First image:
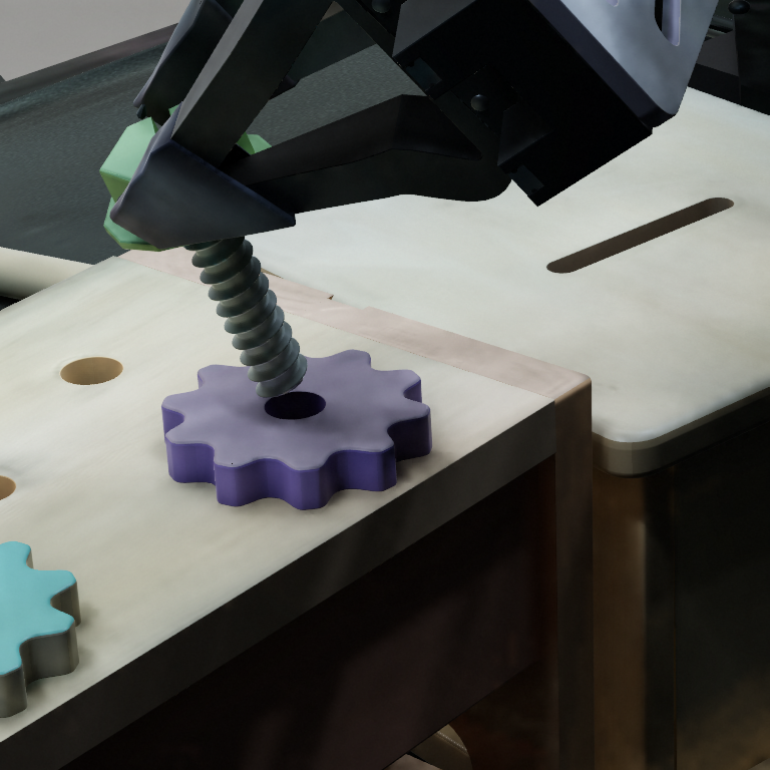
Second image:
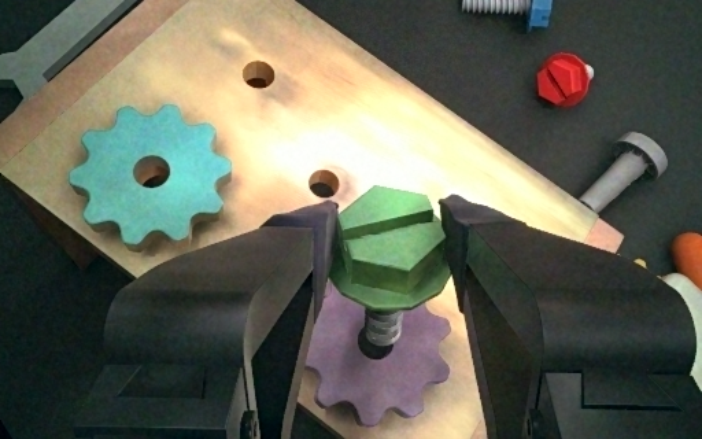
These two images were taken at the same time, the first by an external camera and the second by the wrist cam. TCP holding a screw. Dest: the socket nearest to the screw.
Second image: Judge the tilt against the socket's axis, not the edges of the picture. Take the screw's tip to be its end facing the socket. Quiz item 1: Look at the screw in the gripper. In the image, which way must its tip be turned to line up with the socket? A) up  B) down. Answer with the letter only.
A
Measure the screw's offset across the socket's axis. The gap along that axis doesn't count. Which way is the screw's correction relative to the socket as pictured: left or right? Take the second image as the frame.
Left
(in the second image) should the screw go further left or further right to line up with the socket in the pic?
further left
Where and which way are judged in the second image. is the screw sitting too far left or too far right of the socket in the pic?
too far right
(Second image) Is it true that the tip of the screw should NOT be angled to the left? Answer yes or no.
no
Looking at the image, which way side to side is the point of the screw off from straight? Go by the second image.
Right
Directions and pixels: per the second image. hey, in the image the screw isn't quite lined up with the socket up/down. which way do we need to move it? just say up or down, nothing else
down
